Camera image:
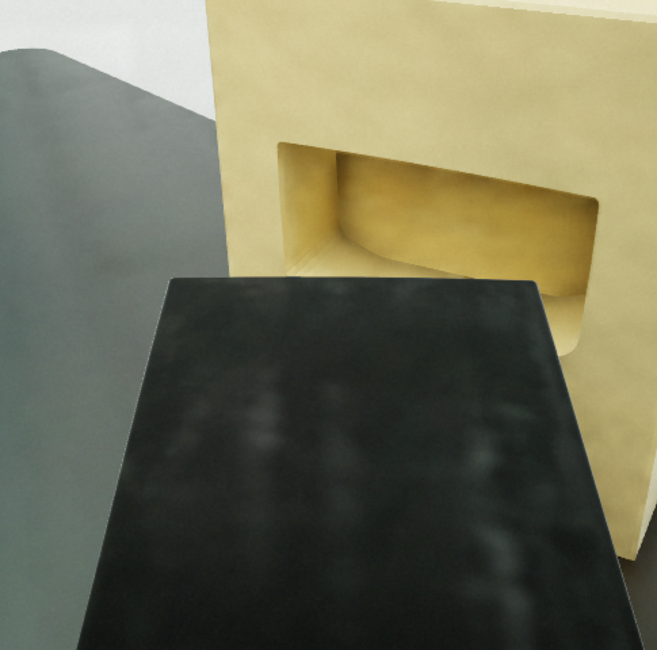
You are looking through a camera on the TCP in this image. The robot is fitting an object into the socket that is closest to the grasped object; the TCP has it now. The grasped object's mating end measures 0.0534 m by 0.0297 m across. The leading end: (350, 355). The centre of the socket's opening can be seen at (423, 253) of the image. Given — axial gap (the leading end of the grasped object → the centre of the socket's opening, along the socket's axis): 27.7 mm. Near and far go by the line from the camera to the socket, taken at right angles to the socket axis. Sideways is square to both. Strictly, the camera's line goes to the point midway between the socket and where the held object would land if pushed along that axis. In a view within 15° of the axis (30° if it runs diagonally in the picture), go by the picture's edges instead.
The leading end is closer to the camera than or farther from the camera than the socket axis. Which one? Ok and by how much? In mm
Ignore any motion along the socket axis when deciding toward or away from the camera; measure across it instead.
3.4 mm farther
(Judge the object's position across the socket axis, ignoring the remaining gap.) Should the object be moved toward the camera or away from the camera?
toward the camera
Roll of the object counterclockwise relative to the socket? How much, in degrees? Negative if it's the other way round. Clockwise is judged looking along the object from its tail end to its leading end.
-2
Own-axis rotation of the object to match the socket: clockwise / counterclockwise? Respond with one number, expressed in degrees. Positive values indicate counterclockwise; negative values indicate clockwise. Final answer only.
+2
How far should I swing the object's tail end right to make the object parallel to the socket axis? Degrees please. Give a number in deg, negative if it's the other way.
-23
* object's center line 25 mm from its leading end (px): (350, 467)
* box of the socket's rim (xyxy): [276, 138, 600, 372]
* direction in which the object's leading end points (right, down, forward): [0.05, -0.57, 0.82]
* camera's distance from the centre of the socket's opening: 17.5 cm
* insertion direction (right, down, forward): [0.50, -0.49, 0.72]
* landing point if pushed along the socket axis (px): (422, 273)
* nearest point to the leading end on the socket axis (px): (350, 334)
